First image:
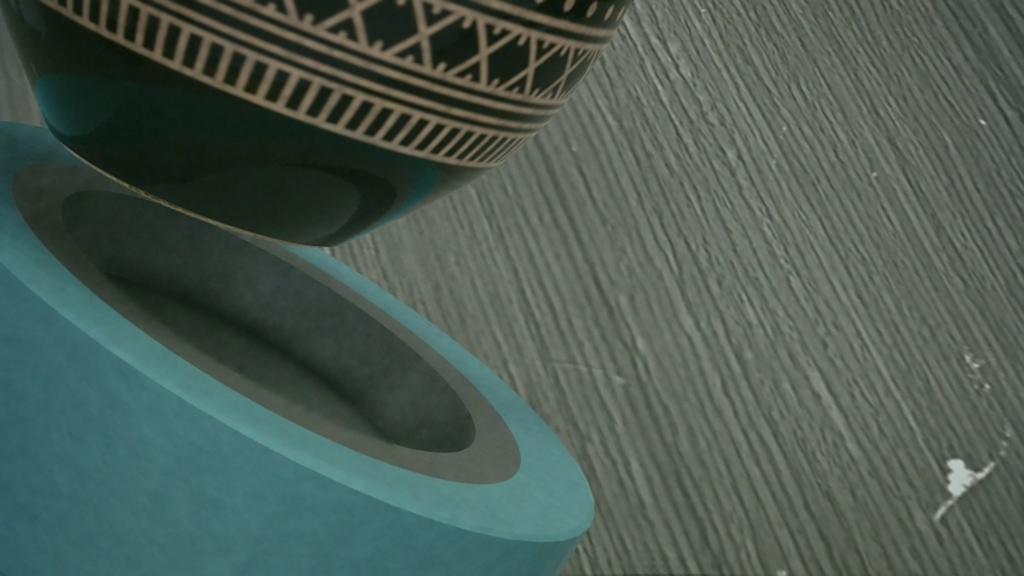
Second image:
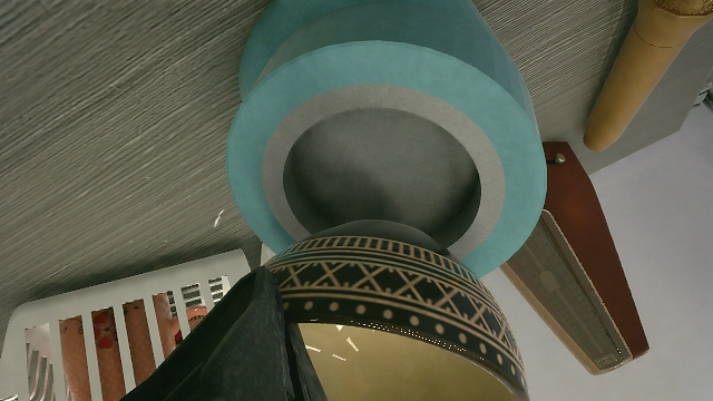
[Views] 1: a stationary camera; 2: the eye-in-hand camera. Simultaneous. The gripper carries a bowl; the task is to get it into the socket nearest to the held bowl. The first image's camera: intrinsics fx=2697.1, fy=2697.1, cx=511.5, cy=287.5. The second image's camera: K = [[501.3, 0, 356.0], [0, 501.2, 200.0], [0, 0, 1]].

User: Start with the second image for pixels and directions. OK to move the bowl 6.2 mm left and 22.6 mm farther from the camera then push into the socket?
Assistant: No. That move goes the wrong way. Tilt the bowl's tail end 8.1 degrees closer to the camera, pivoting on its leading end. Shift the bowl 6.2 mm left and 22.6 mm closer to the camera. Then slide it straight in.
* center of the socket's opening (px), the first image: [272, 317]
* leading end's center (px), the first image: [195, 186]
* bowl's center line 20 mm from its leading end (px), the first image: [238, 79]
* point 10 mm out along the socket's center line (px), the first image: [300, 270]
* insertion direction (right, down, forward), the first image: [-0.51, 0.84, 0.20]
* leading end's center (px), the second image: [384, 259]
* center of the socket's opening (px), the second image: [379, 194]
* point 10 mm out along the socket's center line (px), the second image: [376, 210]
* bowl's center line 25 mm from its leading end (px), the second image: [375, 310]
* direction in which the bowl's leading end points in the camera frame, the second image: [0.17, -0.74, 0.65]
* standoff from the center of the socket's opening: 14.7 mm
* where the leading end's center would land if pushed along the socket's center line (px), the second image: [387, 235]
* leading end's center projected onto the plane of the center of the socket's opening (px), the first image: [154, 257]
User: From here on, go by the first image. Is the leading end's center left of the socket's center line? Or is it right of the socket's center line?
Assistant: left
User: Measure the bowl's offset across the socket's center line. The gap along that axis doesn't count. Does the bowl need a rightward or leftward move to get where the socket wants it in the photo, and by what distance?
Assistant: Rightward, 22.9 mm
